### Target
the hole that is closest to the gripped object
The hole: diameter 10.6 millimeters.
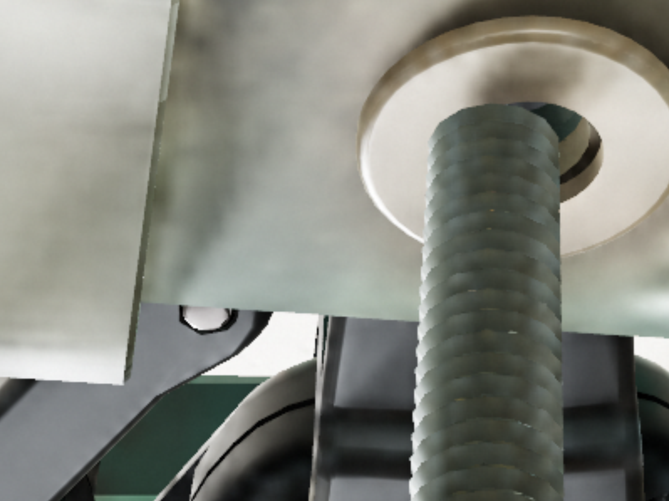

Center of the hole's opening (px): (525, 156)
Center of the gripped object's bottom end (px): (494, 141)
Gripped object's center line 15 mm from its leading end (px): (490, 315)
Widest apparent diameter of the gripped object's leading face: 131 px
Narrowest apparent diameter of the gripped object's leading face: 89 px
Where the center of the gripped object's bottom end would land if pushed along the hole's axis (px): (493, 125)

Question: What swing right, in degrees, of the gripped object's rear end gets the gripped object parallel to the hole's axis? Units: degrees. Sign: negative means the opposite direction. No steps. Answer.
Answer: +2.9

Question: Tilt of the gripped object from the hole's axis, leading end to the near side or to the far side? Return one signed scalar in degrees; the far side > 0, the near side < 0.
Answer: -1.0

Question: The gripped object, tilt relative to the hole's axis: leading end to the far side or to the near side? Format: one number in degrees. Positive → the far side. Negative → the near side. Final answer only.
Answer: -1.0

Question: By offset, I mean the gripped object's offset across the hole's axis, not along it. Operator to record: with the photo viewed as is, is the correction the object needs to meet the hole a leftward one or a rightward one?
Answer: Rightward

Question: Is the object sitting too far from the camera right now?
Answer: No
